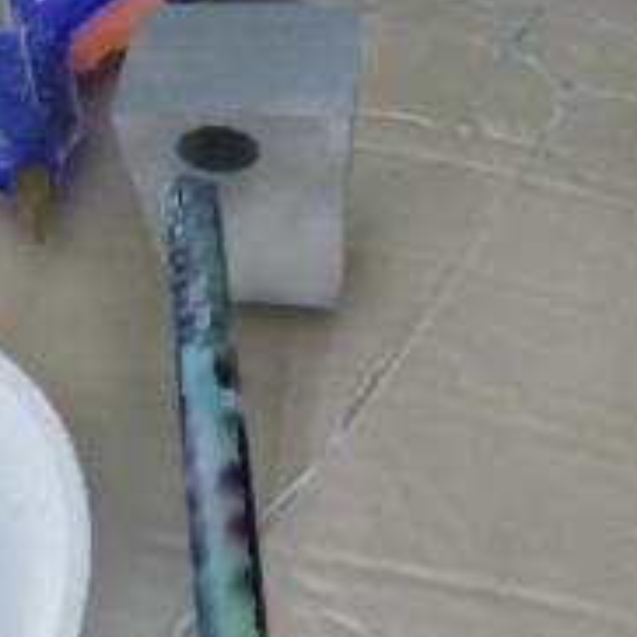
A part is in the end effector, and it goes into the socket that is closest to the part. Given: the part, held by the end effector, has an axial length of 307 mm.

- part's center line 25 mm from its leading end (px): (199, 284)
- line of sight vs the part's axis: 44 deg
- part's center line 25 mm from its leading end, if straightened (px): (172, 295)
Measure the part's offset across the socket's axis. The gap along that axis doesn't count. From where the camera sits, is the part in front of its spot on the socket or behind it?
behind
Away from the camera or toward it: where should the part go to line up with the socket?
Toward it
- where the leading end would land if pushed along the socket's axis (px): (196, 158)
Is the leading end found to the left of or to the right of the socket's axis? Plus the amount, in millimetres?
left, 3.6 mm
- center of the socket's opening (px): (218, 150)
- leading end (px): (190, 192)
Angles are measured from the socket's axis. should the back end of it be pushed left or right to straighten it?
left
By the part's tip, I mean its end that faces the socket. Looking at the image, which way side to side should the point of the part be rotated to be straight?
Right
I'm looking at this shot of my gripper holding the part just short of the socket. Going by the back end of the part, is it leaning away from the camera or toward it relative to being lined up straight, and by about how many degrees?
Toward the camera, 9°
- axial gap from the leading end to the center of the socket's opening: 9.5 mm
